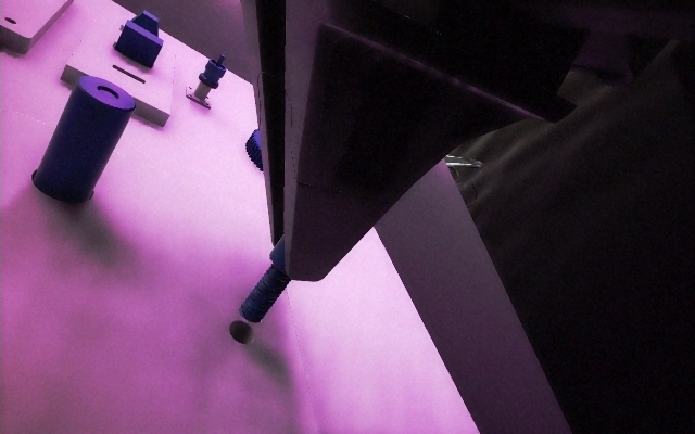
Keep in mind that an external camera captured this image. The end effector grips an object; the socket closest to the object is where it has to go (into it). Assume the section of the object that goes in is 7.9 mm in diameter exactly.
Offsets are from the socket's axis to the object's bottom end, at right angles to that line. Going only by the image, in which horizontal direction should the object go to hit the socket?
Rightward
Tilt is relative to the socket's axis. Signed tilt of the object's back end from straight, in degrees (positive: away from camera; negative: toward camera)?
+12.7°
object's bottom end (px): (249, 314)
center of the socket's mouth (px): (242, 332)
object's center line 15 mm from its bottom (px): (276, 278)
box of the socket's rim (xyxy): [229, 320, 254, 343]
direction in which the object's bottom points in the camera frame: [-0.59, 0.79, 0.15]
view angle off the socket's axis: 47.8°
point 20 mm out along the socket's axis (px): (276, 292)
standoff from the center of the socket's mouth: 7.2 mm
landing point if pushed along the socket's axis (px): (238, 328)
